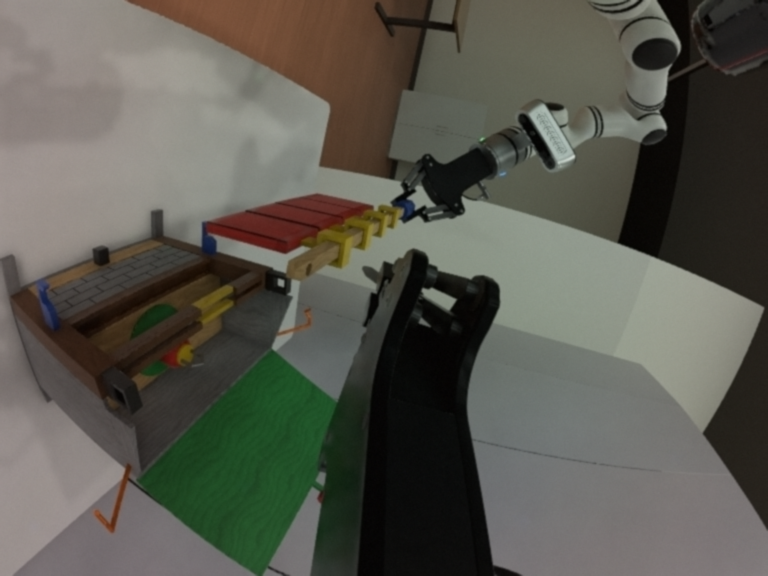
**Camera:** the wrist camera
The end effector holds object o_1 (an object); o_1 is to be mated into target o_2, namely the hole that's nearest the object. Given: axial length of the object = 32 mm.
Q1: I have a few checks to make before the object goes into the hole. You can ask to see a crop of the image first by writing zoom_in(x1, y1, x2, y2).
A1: zoom_in(270, 210, 390, 330)
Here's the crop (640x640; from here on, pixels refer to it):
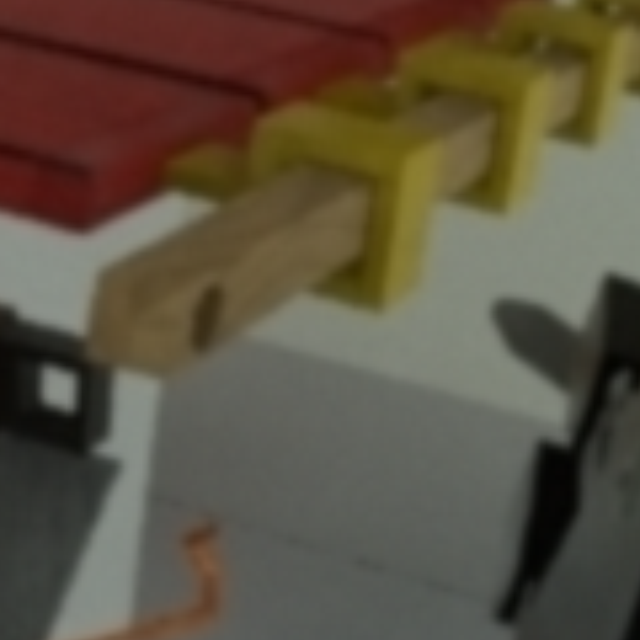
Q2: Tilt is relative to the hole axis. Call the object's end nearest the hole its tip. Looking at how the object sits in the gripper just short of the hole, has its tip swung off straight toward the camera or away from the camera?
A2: Its tip has swung 18° away from the camera.
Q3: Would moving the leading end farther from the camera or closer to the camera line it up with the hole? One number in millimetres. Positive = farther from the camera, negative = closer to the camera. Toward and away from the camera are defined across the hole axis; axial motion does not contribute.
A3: -1.2
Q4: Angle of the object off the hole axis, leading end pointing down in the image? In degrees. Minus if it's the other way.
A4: -19
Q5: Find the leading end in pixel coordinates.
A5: (495, 306)
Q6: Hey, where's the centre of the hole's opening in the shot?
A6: (206, 317)
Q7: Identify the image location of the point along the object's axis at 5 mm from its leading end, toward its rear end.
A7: (534, 334)
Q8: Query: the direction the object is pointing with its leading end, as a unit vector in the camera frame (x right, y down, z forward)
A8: [-0.72, -0.54, 0.43]
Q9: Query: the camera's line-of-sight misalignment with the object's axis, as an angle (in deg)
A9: 60
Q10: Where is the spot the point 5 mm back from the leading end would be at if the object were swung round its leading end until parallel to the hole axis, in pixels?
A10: (547, 320)
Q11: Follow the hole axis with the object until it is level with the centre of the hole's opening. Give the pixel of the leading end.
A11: (233, 237)
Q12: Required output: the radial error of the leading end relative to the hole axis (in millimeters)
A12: 8.1
